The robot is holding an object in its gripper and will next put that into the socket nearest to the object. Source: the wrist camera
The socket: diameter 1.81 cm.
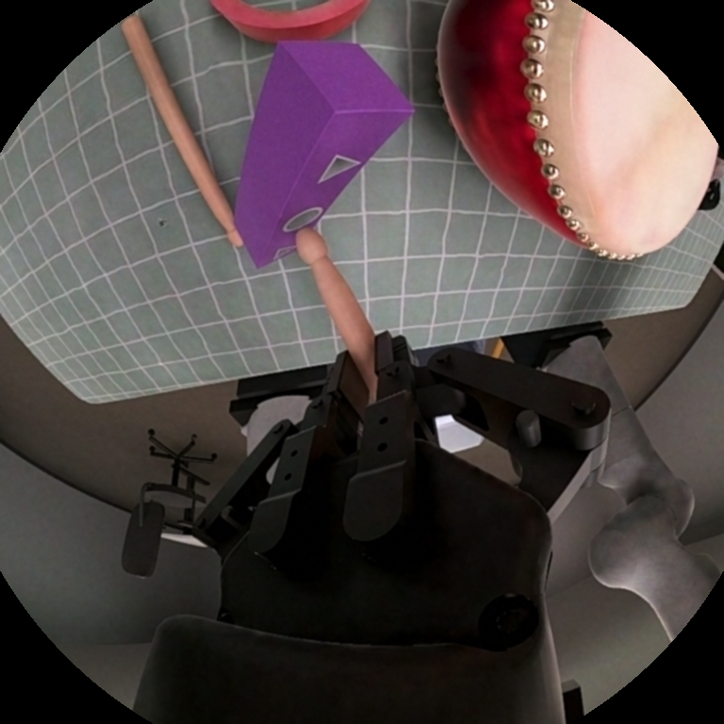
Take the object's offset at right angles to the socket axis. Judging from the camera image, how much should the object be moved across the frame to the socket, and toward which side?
3 mm toward the right
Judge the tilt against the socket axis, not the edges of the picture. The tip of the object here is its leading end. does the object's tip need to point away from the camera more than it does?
no
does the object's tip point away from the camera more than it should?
yes
